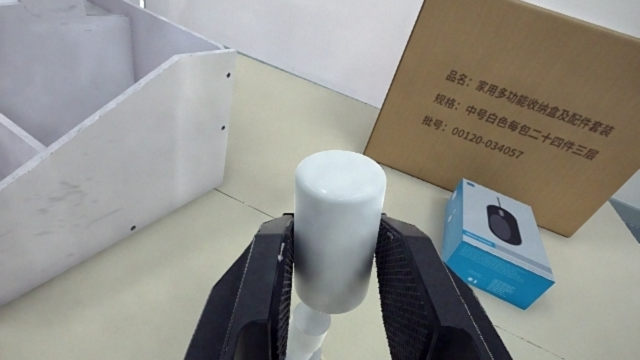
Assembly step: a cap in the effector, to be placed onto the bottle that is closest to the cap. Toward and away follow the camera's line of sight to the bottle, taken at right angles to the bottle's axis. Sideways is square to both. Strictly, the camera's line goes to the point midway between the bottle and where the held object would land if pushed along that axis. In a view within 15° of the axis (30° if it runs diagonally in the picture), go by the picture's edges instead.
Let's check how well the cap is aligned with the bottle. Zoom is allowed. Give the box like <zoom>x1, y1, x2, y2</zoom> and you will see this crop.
<zoom>200, 70, 490, 360</zoom>
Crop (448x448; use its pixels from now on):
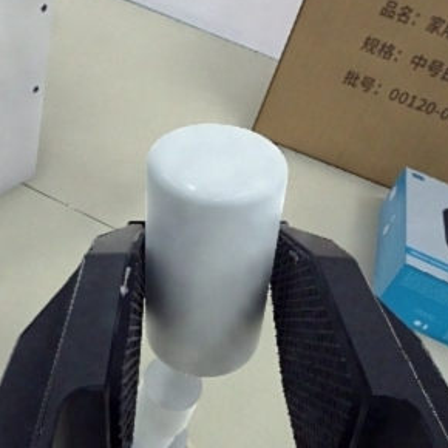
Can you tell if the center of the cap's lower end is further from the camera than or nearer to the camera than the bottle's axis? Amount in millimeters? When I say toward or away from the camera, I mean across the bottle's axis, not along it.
Nearer, 1 mm
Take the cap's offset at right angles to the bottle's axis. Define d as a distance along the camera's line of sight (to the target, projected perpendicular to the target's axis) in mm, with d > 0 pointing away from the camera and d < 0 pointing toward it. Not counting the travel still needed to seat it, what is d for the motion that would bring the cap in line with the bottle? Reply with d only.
1
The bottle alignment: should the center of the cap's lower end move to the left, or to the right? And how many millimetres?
Left, 1 mm
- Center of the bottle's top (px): (174, 379)
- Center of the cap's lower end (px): (202, 326)
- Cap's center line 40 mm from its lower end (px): (216, 166)
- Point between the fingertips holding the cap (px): (205, 230)
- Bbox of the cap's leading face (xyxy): [144, 284, 260, 378]
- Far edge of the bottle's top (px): (184, 356)
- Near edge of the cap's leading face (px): (182, 374)
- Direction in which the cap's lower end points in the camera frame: [-0.04, 0.83, 0.55]
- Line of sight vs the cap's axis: 39.2°
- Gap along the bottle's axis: 23 mm
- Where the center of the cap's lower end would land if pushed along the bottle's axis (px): (175, 386)
